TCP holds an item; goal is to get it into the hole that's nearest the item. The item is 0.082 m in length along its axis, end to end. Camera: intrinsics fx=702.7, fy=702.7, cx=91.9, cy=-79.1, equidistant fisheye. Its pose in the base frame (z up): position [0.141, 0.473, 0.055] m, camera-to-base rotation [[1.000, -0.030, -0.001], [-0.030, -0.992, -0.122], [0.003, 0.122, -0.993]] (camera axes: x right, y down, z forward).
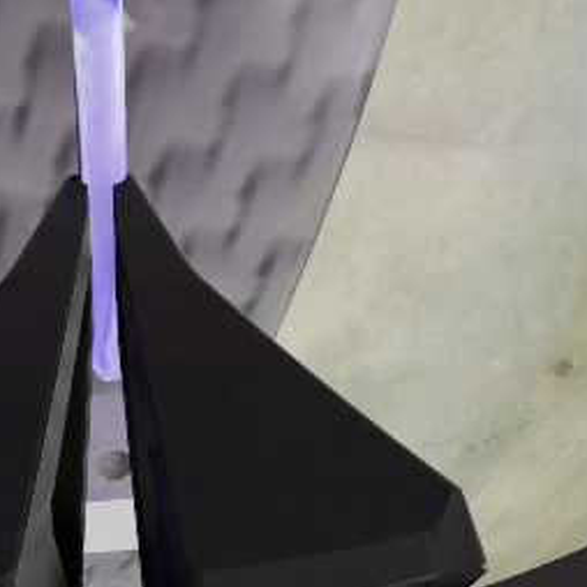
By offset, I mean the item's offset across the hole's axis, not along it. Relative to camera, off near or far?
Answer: Far

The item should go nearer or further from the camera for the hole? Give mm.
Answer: Nearer, 6.5 mm.

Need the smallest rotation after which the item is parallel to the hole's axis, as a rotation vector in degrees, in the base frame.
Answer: [4, 0, -1]

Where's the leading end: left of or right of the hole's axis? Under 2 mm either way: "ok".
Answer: ok

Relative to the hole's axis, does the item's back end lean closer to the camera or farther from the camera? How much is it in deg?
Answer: 4° farther

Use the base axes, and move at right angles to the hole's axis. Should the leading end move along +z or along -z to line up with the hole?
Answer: +z

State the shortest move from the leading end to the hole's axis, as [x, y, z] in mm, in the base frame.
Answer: [0.4, -1.5, 6.3]

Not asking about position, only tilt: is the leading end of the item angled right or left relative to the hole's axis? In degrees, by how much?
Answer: 1° right

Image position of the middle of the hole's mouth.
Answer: [114, 464]

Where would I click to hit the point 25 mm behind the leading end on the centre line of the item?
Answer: [107, 285]

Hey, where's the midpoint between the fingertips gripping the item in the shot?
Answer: [101, 202]

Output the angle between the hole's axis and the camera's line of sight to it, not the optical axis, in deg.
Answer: 25

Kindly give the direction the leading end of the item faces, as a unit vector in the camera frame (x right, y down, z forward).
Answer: [0.04, 0.96, 0.28]

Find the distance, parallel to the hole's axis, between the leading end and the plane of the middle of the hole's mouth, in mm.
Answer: 30.2 mm

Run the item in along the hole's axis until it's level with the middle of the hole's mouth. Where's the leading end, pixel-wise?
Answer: [112, 440]

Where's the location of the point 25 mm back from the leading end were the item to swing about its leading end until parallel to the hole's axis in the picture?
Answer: [109, 293]

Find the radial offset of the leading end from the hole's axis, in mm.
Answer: 6.5
